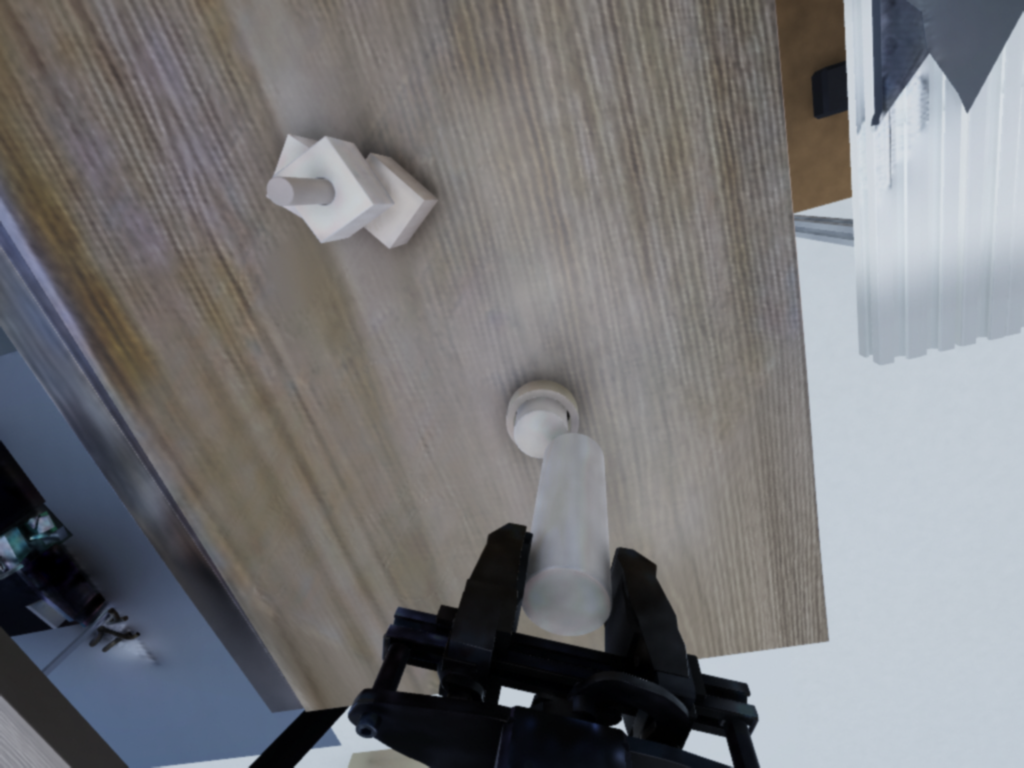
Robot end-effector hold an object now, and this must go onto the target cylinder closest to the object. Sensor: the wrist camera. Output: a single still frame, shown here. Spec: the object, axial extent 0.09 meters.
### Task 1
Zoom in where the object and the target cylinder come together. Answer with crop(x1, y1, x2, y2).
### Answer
crop(430, 350, 760, 680)
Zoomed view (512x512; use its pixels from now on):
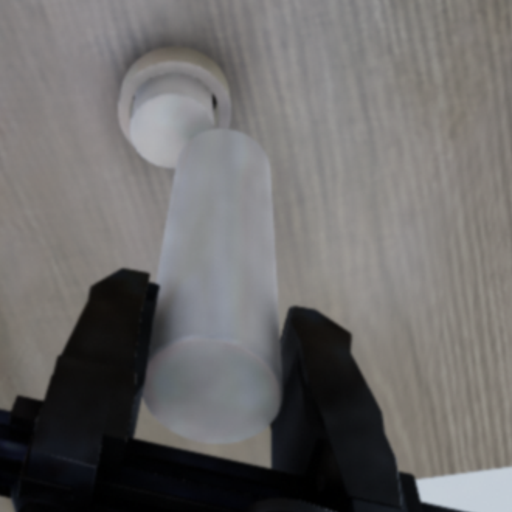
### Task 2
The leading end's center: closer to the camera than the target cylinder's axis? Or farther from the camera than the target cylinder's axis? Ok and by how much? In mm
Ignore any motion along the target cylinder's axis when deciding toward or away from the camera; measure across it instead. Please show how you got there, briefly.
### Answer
Leading end at [222, 169], target cylinder at [172, 132]
Gap along the axis ≈ 18.5 mm
Pushed straight on, it lands at [220, 142]
Its miss has a component of 10.5 px farther from the camera
Scale that way ≈ 2.61 px/mm
Offset = 10.5 / 2.61 = 4.0 mm
Answer: farther, 4.0 mm
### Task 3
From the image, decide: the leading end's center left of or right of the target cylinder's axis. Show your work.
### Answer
Leading end at [222, 169], target cylinder at [172, 132]
Gap along the axis ≈ 18.5 mm
Pushed straight on, it lands at [220, 142]
Its miss has a component of 48.3 px right
Scale that way ≈ 2.95 px/mm
Offset = 48.3 / 2.95 = 16.4 mm
Answer: right
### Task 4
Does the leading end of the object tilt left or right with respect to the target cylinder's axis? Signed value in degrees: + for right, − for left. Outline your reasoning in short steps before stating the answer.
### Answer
Leading end at [222, 169]
50 mm back along its center line: [217, 270]
If it were straight, that would be at [231, 270]
The difference has a component of 13.7 px left
At about 3.95 px/mm, that's 13.7 / 3.95 = 3.5 mm
Its back end leans asin(3.5 / 50) = 4° that way, so its leading end points right
Answer: 4
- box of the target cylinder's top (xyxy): [129, 93, 214, 168]
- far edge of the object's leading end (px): [223, 209]
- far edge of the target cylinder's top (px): [173, 169]
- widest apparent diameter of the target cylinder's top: 85 px
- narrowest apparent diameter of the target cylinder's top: 75 px
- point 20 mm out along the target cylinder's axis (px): [170, 161]
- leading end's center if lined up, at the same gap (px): [170, 159]
